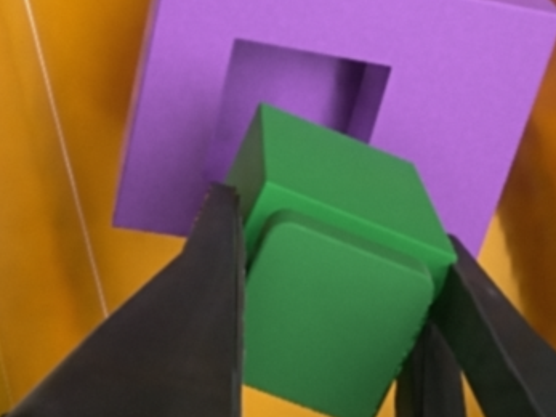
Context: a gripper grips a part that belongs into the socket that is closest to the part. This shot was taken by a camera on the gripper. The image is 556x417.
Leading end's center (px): (303,205)
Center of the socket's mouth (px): (295,123)
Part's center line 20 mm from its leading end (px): (311,254)
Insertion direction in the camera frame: [-0.07, -0.36, 0.93]
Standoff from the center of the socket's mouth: 26.8 mm
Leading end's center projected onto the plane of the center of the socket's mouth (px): (290,136)

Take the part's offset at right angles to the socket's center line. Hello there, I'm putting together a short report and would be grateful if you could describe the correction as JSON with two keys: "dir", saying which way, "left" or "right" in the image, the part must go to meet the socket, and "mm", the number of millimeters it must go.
{"dir": "right", "mm": 1.6}

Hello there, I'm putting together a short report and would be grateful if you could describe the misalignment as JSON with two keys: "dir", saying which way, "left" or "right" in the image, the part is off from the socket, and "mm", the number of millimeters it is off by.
{"dir": "left", "mm": 1.6}

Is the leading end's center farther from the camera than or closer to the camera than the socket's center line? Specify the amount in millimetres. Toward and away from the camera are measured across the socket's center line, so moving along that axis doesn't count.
2.8 mm farther

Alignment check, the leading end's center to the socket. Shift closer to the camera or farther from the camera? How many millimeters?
2.8 mm closer

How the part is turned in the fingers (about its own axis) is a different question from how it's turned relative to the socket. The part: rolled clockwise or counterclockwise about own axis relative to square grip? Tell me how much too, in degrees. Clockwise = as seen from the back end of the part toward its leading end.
9 degrees clockwise

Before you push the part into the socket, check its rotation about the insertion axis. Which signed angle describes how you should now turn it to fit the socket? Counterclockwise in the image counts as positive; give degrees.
+11°

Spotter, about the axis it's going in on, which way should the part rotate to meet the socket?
Counterclockwise

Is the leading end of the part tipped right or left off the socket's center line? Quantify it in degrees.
1 degree right

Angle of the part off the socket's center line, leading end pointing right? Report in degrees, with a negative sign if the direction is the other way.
1

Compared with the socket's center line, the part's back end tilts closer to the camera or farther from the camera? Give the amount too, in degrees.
9 degrees closer

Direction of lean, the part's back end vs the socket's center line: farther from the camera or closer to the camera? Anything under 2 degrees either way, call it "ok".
Closer
